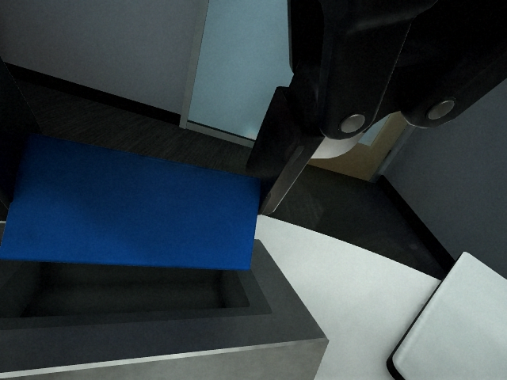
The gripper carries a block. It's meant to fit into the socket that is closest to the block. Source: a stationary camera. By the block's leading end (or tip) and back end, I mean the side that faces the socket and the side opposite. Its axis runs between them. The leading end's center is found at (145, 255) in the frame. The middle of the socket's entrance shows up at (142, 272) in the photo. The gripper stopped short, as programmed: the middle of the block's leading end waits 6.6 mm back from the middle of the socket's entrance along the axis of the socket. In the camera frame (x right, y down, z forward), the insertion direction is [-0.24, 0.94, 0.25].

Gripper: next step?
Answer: Tilt the block's back end 20° to the near side, pivoting on its leading end. Then guide it straight in.

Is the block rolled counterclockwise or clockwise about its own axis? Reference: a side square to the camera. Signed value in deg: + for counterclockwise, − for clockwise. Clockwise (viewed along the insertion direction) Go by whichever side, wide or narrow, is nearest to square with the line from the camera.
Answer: +2
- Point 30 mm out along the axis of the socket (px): (155, 183)
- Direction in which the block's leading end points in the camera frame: [-0.14, 0.99, -0.09]
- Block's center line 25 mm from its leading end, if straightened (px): (156, 178)
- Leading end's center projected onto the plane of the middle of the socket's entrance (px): (143, 273)
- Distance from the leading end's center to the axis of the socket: 0.5 mm
